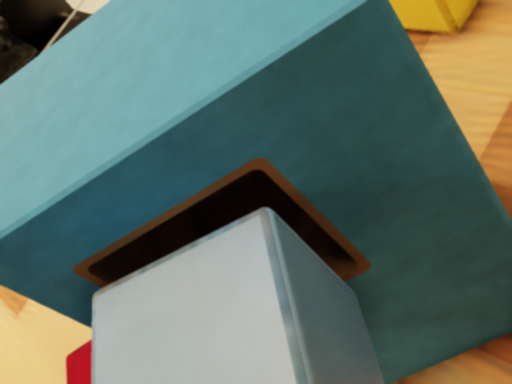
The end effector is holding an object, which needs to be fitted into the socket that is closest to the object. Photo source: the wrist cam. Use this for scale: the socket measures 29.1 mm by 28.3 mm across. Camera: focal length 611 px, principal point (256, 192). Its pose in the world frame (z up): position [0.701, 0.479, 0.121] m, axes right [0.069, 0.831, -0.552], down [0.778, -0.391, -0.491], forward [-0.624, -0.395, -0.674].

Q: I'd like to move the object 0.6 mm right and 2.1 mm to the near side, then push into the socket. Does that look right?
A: Not yet. Roll the object 3° counterclockwise, as seen from its back end. Then make that move, and guide it straight in.
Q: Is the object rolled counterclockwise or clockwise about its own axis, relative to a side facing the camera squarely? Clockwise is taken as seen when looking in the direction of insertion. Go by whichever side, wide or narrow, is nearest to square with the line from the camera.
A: Counterclockwise
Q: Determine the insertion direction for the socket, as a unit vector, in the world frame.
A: [-0.99, -0.12, 0.00]
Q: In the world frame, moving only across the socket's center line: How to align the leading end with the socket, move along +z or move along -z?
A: +z
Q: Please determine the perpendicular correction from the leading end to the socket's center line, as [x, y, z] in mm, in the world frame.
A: [-0.2, 1.5, 1.6]
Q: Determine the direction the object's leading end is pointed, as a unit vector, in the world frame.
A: [-0.99, -0.10, 0.02]
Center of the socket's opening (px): (231, 268)
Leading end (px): (231, 289)
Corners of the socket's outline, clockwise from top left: (83, 269), (258, 166), (362, 267), (212, 341)
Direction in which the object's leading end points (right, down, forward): [-0.16, -0.74, 0.65]
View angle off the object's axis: 58°
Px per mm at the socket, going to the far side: 4.1
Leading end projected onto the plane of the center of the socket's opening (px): (229, 277)
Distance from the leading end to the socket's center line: 2.2 mm
